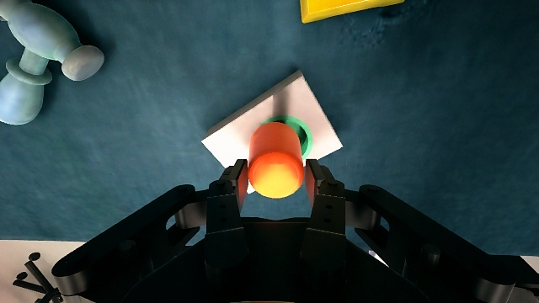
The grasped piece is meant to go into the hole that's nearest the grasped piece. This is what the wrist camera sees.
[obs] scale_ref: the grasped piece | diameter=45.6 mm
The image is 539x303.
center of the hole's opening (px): (282, 143)
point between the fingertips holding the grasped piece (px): (276, 174)
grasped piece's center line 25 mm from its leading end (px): (274, 158)
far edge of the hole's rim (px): (282, 164)
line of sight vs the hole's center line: 28.2°
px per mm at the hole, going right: 1.1
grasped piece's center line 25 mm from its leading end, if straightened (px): (274, 160)
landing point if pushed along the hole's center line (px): (274, 143)
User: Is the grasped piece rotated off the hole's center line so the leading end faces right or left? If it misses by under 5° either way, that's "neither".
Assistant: neither
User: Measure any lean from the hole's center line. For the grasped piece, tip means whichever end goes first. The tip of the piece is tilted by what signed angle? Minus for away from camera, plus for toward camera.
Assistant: -4.9°
